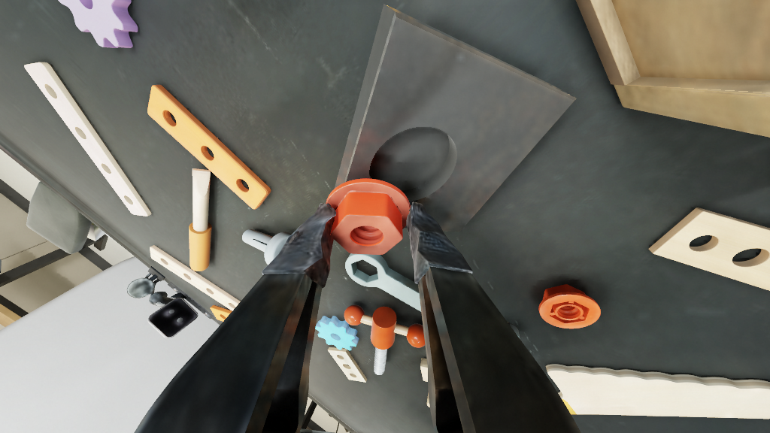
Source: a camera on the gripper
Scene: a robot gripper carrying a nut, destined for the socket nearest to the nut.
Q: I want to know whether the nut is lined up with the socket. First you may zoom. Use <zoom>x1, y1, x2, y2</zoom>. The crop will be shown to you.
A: <zoom>190, 50, 510, 370</zoom>
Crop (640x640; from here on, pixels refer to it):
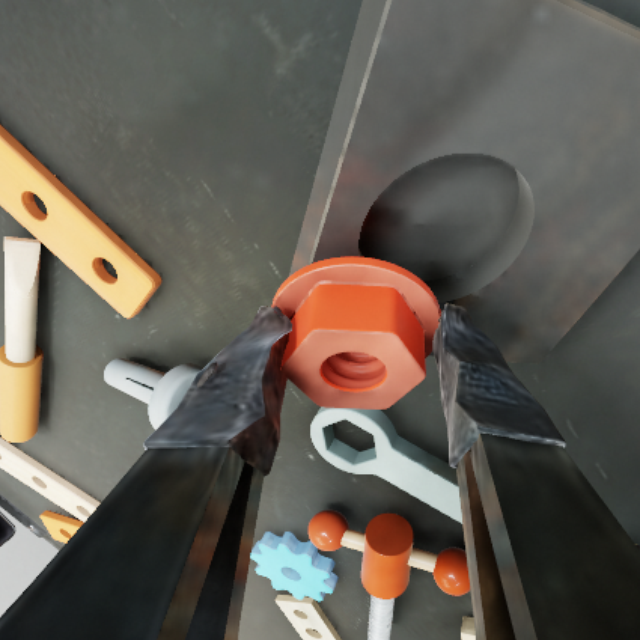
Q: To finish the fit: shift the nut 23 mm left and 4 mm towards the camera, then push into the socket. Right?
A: Not yet. That move goes the wrong way. Tilt the nut's back end 12° right and 3° away from the camera, pivoting on its leading end. Move the nut 23 mm right and 4 mm towards the camera. Then push it straight in.
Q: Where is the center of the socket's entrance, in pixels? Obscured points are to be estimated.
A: [447, 238]
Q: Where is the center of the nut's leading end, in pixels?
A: [357, 320]
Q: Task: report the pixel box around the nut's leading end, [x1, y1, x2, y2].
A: [272, 254, 440, 370]
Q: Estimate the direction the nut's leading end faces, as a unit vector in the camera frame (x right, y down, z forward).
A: [0.00, -0.75, 0.66]
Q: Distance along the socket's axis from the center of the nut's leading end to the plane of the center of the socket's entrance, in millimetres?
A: 10 mm
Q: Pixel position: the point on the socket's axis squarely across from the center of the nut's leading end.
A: [462, 269]
